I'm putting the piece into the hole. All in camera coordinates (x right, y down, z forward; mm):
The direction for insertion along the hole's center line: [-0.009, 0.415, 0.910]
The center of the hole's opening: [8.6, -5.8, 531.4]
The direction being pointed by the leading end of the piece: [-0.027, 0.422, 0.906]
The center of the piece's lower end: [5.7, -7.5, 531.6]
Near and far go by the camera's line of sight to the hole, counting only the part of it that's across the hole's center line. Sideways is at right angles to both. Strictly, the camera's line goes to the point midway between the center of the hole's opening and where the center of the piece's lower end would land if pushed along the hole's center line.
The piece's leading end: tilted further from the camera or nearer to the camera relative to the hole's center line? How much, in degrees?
Nearer, 0.5°

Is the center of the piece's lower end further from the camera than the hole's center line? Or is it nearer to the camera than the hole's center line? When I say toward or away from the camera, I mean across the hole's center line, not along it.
Further

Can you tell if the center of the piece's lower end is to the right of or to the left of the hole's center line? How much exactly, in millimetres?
Left, 3.0 mm

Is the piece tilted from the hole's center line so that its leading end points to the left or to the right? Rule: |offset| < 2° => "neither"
neither
